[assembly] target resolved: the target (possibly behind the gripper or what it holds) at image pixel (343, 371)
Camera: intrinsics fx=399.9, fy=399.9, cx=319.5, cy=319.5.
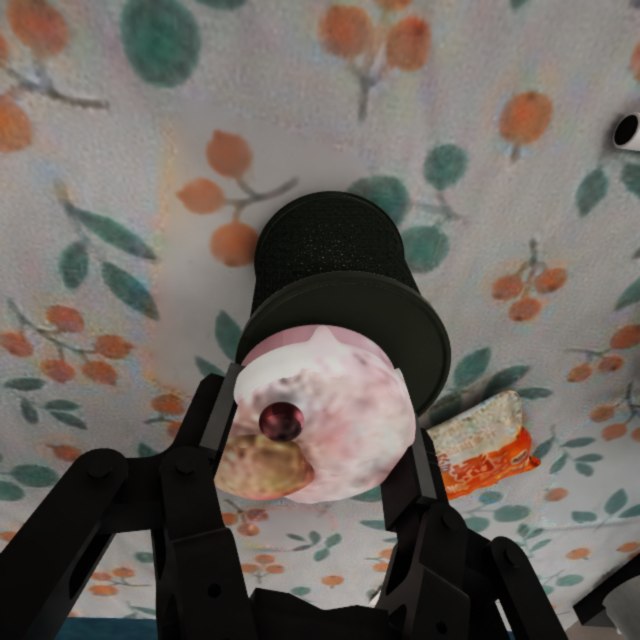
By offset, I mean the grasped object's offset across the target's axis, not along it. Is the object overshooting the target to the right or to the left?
left
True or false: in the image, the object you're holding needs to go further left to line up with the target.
False
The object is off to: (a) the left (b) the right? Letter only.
a
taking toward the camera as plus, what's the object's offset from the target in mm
-4 mm
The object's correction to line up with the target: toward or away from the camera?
Toward
